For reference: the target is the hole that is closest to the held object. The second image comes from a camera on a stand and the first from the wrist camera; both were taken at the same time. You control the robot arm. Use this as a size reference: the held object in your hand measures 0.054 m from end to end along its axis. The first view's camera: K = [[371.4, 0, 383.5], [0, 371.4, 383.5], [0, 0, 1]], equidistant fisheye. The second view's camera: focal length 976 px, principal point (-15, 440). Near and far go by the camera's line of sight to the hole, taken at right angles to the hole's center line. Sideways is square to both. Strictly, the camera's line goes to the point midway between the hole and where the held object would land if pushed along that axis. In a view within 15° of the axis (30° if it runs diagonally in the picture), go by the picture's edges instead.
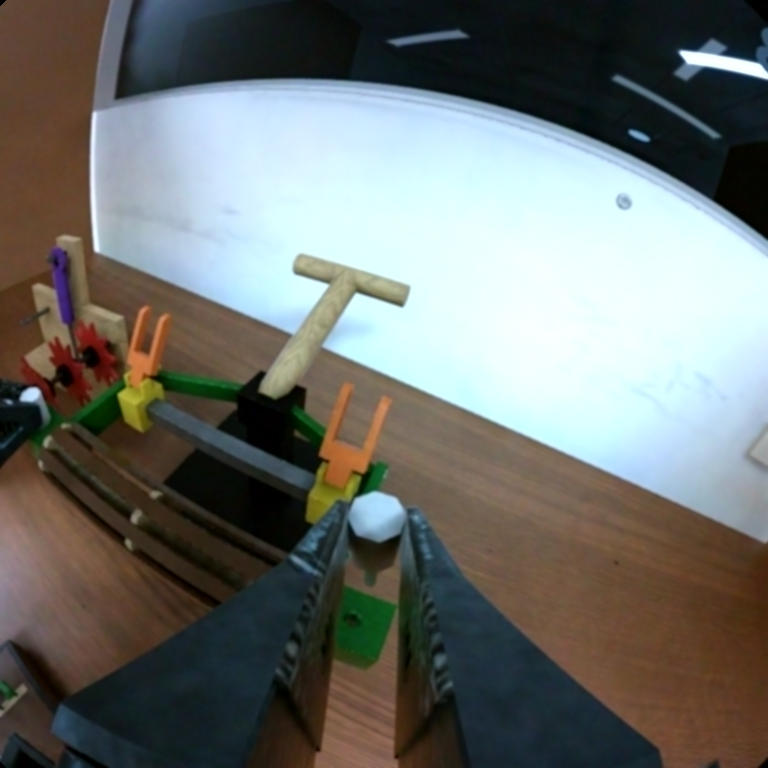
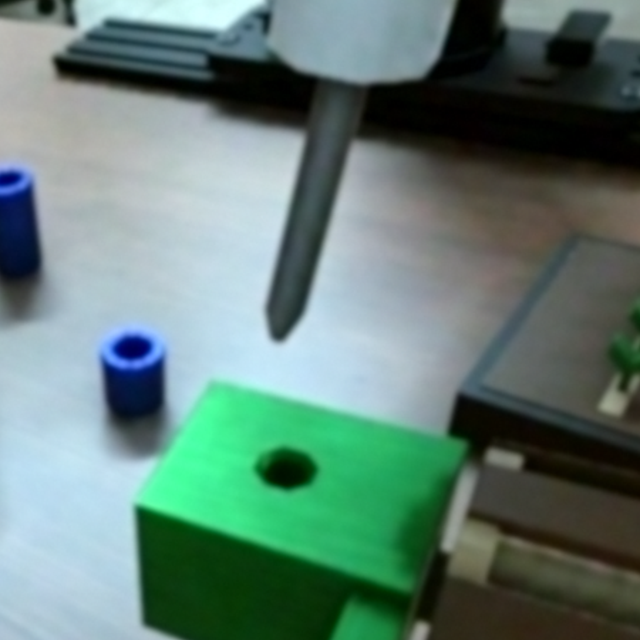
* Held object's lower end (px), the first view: (369, 585)
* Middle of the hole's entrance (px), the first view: (352, 619)
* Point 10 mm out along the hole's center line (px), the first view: (356, 612)
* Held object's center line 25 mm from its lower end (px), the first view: (372, 560)
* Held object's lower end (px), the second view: (277, 340)
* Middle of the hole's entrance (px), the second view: (285, 468)
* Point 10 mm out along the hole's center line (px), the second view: (290, 413)
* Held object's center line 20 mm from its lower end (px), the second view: (319, 175)
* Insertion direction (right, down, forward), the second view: [0.15, 0.72, 0.68]
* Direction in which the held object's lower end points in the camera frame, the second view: [-0.01, 0.75, 0.66]
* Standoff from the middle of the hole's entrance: 26.2 mm
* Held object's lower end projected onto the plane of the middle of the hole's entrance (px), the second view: (266, 498)
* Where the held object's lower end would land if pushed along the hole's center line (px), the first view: (358, 607)
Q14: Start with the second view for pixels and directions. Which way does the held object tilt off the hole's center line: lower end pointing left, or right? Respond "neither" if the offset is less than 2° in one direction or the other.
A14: Left
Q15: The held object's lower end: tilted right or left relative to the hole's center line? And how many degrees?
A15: 8° left
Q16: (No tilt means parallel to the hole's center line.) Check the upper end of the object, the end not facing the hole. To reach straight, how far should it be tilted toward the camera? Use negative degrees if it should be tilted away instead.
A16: 4°
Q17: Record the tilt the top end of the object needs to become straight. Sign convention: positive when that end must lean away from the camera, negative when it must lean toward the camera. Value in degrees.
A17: -4°
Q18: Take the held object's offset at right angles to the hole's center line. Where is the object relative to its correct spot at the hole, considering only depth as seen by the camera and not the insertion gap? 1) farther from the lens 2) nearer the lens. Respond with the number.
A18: 2
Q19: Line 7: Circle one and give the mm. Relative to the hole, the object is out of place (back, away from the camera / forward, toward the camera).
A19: Forward, toward the camera, 5.8 mm
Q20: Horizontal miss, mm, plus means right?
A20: -2.2 mm
